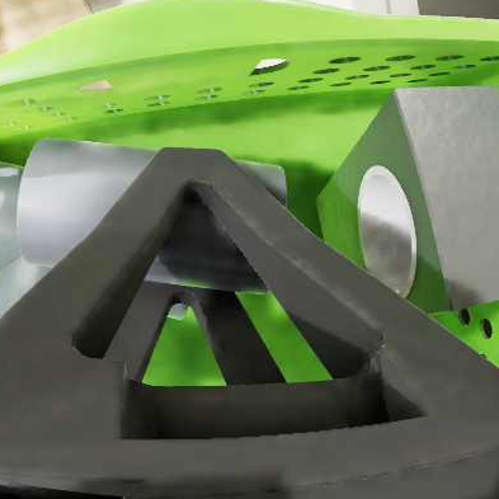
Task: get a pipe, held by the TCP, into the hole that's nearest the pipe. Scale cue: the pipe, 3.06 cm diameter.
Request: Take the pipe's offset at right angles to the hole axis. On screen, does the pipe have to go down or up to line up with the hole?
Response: Down

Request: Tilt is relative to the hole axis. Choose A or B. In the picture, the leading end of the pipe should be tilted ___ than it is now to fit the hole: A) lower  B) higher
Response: B

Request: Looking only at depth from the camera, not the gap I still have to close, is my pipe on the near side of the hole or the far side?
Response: It's on the near side.

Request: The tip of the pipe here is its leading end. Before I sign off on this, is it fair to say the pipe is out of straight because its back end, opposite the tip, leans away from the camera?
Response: No

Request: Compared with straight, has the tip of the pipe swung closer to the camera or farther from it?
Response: farther
